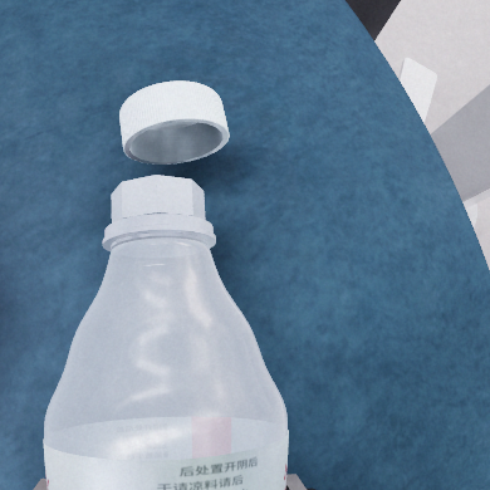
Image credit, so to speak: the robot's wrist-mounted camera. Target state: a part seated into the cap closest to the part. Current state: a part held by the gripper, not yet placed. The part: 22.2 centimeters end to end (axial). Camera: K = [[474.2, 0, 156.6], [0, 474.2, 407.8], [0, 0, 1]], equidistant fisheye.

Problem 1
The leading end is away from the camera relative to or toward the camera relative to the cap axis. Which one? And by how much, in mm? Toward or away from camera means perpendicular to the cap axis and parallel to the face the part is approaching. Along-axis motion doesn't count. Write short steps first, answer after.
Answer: Leading end at [157, 191], cap at [176, 143]
Gap along the axis ≈ 15.4 mm
Pushed straight in, it lands at [150, 145]
Its miss has a component of 2.2 px toward the camera
Scale that way ≈ 1.39 px/mm
Offset = 2.2 / 1.39 = 1.6 mm
Answer: Toward, 1.6 mm
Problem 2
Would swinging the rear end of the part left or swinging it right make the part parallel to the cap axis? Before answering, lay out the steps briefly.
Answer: Leading end at [157, 191]
50 mm back along its center line: [163, 363]
If it were straight, that would be at [181, 362]
The difference has a component of 18.5 px left
At about 3.59 px/mm, that's 18.5 / 3.59 = 5.2 mm
Its rear end leans asin(5.2 / 50) = 6° that way, so its leading end points right
Answer: Right
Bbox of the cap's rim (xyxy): [129, 121, 222, 162]
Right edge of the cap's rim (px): [223, 138]
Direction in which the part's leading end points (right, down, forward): [-0.03, -0.99, -0.11]
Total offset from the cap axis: 7.9 mm
